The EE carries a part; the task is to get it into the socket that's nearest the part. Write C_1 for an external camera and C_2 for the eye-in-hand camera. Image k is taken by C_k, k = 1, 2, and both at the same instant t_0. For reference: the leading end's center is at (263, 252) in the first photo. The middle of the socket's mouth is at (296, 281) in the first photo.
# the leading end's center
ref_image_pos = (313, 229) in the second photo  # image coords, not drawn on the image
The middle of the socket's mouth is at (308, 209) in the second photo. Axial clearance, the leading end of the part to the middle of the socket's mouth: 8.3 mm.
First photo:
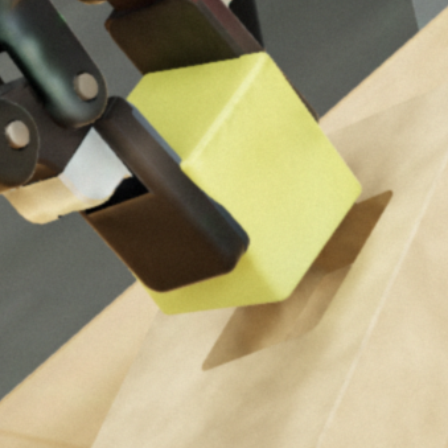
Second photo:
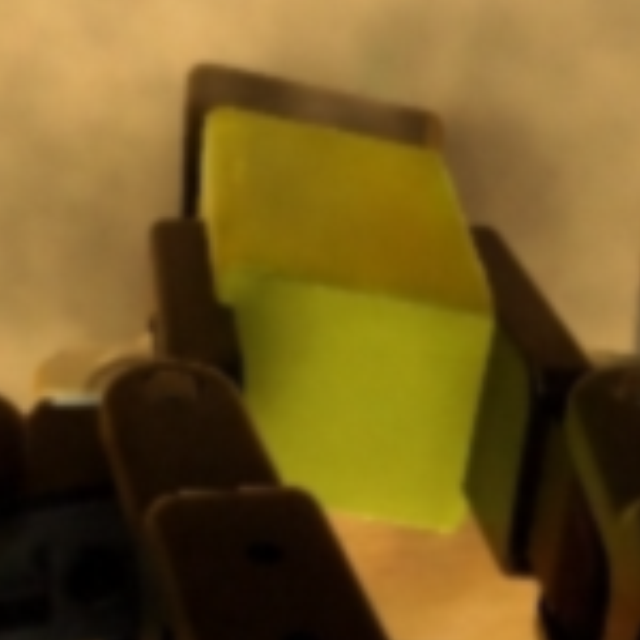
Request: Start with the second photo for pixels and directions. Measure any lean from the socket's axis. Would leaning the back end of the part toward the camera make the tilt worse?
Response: No
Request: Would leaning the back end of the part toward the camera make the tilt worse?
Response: No
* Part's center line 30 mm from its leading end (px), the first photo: (176, 132)
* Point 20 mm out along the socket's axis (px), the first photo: (219, 210)
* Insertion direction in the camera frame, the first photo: [0.70, 0.62, 0.35]
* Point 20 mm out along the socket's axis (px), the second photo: (324, 264)
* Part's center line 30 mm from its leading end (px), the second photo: (345, 383)
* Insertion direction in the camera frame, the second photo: [0.08, -0.28, 0.96]
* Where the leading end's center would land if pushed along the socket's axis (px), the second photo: (307, 208)
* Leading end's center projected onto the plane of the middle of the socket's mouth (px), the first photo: (295, 281)
